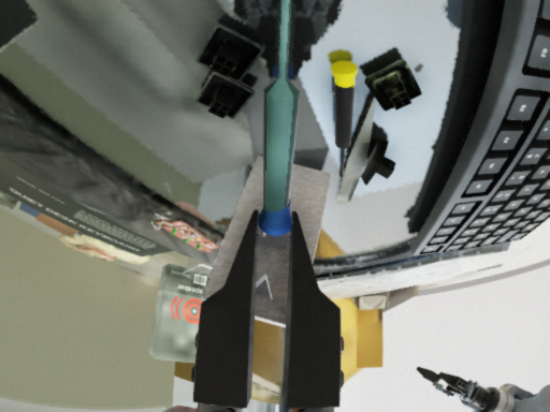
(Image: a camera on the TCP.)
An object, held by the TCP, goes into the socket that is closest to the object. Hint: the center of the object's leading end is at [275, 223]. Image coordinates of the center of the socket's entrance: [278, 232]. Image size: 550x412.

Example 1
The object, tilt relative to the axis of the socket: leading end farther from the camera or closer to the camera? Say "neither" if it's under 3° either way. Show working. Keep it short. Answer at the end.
Leading end at [275, 223]
50 mm back along its center line: [283, 75]
If it were straight, that would be at [285, 105]
The difference has a component of 34.9 px farther from the camera
At about 2.91 px/mm, that's 34.9 / 2.91 = 12.0 mm
Its tail end leans asin(12.0 / 50) = 14° that way, so its leading end points closer to the camera
Final answer: Closer
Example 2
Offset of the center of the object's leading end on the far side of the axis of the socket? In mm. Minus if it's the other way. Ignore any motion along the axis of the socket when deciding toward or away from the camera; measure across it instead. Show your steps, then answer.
Leading end at [275, 223], socket at [278, 232]
Gap along the axis ≈ 18.4 mm
Pushed straight in, it lands at [273, 242]
Its miss has a component of 10.3 px closer to the camera
Scale that way ≈ 2.28 px/mm
Offset = 10.3 / 2.28 = 4.5 mm
Final answer: -4.5
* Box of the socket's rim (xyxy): [263, 218, 293, 246]
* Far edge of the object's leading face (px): [277, 210]
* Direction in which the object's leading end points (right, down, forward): [-0.03, 0.67, 0.74]
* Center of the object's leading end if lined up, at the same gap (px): [280, 212]
